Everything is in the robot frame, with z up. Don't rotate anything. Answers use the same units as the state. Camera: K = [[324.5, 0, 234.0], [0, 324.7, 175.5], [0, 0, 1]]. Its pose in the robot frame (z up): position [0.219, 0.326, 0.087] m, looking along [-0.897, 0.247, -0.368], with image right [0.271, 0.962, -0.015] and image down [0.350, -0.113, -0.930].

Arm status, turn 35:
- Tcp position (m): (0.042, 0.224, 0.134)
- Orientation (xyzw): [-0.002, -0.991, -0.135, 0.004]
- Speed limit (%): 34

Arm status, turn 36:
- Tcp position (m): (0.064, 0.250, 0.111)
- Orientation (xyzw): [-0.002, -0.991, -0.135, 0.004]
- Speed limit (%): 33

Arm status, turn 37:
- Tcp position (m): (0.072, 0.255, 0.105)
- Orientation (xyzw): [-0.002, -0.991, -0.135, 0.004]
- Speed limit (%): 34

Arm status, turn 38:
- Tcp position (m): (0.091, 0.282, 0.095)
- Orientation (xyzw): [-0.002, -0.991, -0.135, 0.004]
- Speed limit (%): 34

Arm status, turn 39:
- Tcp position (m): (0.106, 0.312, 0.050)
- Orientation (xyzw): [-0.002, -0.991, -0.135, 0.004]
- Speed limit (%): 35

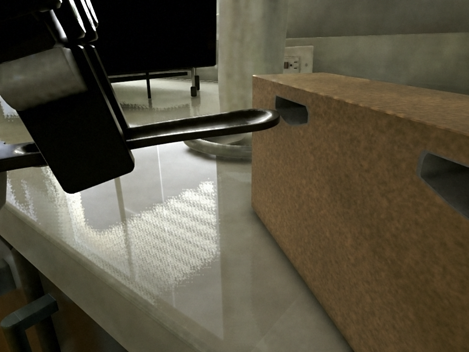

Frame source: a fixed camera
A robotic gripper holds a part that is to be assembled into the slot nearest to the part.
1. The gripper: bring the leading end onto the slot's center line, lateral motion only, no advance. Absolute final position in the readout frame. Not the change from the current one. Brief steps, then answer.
Now at (0.106, 0.312, 0.050)
Move by (-0.001, 0.000, 0.000)
x: 0.106 - 0.001 = 0.105
y: 0.312 + 0.000 = 0.312
z: 0.050 + 0.000 = 0.050
So: (0.105, 0.312, 0.050)
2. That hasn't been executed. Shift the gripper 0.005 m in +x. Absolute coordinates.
(0.111, 0.312, 0.050)
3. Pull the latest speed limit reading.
35%
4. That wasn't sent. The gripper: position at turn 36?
(0.064, 0.250, 0.111)
